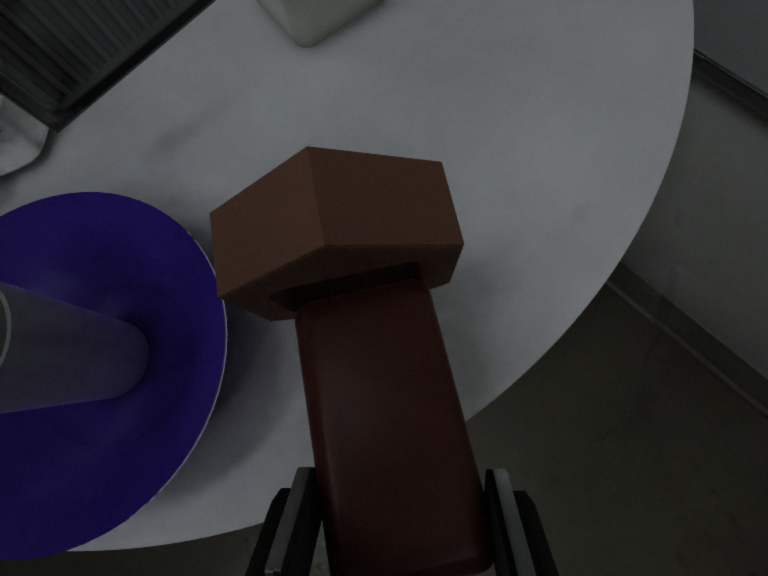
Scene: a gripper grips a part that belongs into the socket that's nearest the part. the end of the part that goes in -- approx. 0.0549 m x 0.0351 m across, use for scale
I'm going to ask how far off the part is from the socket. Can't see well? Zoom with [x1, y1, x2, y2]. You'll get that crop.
[170, 126, 620, 576]
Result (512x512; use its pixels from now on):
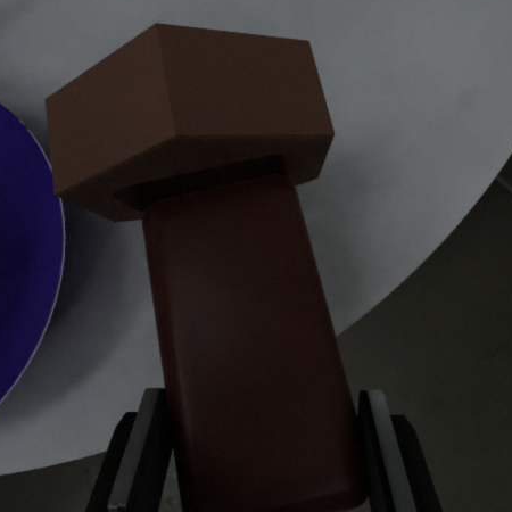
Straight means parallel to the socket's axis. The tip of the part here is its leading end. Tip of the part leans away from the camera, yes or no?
Yes
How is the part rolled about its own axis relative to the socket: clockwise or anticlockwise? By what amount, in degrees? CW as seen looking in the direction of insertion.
1° anticlockwise
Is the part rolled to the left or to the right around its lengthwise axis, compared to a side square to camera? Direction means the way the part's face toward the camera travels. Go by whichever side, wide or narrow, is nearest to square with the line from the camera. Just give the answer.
left
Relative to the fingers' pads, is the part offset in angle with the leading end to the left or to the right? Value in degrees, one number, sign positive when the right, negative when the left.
-13
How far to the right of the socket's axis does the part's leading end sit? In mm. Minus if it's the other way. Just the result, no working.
4.1
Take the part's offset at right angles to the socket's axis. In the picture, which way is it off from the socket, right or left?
right
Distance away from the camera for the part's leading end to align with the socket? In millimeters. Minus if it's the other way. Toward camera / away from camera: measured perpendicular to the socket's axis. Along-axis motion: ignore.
-5.9
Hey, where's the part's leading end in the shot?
(219, 195)
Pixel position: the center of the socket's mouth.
(206, 186)
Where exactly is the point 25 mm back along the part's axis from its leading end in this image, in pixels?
(233, 262)
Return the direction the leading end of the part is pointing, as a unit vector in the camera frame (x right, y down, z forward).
[-0.20, -0.93, 0.31]
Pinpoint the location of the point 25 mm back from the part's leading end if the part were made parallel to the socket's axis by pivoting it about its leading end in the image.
(233, 262)
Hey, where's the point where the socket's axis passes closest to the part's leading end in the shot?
(208, 194)
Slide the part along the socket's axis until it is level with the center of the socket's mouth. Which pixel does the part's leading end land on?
(218, 188)
